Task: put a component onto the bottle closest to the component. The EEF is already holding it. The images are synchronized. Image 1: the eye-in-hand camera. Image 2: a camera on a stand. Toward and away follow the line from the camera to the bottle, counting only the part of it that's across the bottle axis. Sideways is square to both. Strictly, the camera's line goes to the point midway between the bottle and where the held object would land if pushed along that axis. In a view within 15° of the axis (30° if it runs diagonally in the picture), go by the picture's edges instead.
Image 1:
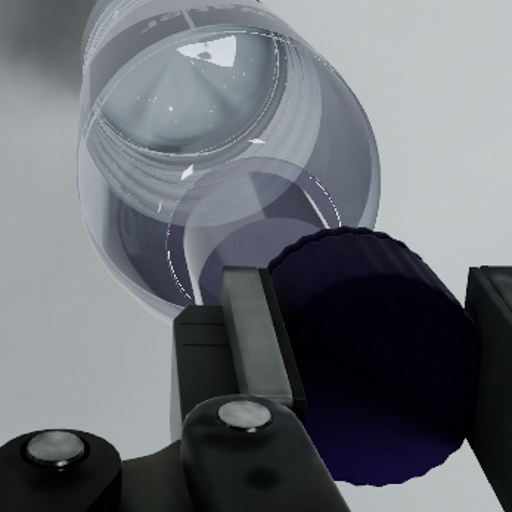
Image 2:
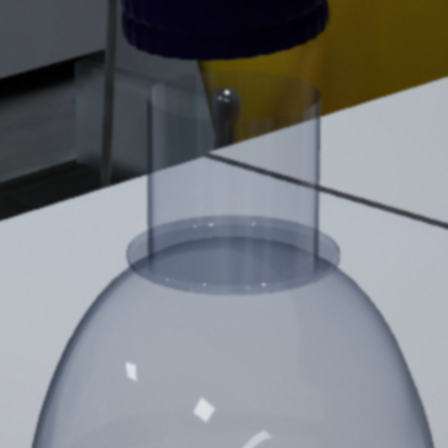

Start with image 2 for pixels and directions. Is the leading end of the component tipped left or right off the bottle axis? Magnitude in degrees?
Right, 3.5°

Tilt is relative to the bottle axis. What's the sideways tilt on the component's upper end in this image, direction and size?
Left, 3.5°

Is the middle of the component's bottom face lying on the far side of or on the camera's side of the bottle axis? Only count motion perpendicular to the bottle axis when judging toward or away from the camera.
Far side

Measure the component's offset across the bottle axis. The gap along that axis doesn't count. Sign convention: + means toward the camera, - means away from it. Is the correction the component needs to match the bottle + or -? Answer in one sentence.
The correction is +.

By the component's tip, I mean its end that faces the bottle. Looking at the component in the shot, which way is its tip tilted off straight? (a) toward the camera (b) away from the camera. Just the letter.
b

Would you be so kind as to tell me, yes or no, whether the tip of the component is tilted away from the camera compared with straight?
Yes

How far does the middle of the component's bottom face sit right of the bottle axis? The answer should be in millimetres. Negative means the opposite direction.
-1.1

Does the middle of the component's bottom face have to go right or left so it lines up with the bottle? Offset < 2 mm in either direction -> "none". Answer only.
none
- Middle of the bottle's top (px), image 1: [255, 244]
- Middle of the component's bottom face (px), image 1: [343, 321]
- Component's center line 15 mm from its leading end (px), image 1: [363, 356]
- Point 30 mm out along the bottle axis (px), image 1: [282, 310]
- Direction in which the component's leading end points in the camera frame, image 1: [-0.06, -0.15, 0.99]
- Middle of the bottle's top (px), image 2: [233, 249]
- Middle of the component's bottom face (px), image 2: [225, 29]
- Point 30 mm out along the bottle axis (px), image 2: [233, 50]
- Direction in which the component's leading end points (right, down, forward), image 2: [0.08, 0.92, 0.38]
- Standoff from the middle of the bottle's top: 30.5 mm
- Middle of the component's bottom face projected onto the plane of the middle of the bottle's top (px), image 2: [225, 227]
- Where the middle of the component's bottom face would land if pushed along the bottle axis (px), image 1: [307, 252]
